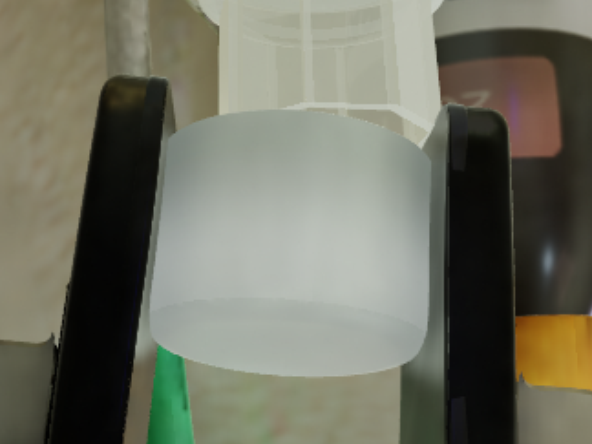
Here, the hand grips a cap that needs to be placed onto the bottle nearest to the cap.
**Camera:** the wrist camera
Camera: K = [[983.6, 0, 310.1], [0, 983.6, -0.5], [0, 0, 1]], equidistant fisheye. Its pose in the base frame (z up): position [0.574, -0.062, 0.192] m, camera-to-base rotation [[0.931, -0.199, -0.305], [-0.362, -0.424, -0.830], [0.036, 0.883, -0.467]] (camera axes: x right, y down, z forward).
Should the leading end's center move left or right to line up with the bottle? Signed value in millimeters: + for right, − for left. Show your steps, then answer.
Leading end at (295, 172), bottle at (329, 142)
Gap along the axis ≈ 2.6 mm
Pushed straight on, it lands at (295, 149)
Its miss has a component of 34.8 px left
Scale that way ≈ 9.55 px/mm
Offset = 34.8 / 9.55 = 3.6 mm
Answer: 3.6
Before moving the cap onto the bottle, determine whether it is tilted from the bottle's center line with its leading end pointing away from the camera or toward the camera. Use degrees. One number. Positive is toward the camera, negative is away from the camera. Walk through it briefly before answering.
If it were straight, the cap would be seen about 72° from end-on
It's seen about 66° from end-on
Its tail end leans 72 - 66 = 6° toward the camera, so its leading end points away from the camera
Answer: -6
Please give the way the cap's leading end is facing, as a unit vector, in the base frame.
[0.04, -0.13, -0.99]
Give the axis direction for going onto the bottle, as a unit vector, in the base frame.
[0.00, 0.00, -1.00]
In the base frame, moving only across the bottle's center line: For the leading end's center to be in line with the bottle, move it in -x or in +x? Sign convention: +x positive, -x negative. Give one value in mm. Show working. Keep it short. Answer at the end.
Move right ≈ 3.6 mm, along [0.94, -0.35, 0.00]
Move away from the camera ≈ -1.5 mm, along [-0.35, -0.94, 0.00]
x: 3.6 × 0.94 + -1.5 × -0.35 = 3.9 mm
Answer: 3.9
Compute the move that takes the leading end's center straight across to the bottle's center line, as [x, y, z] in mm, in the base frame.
[4.0, 0.2, 0.0]
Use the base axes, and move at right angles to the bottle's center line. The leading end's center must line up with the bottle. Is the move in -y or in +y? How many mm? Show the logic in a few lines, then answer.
Move right ≈ 3.6 mm, along [0.94, -0.35, 0.00]
Move away from the camera ≈ -1.5 mm, along [-0.35, -0.94, 0.00]
y: 3.6 × -0.35 + -1.5 × -0.94 = 0.1 mm
Answer: +y, 0.1 mm
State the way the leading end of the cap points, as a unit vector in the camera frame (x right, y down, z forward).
[0.05, -0.83, 0.56]
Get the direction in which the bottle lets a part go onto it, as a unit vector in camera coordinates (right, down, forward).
[-0.04, -0.88, 0.47]
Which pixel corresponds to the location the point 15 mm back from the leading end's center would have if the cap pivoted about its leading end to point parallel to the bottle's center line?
(300, 313)
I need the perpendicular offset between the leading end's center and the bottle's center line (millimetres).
4.0 mm
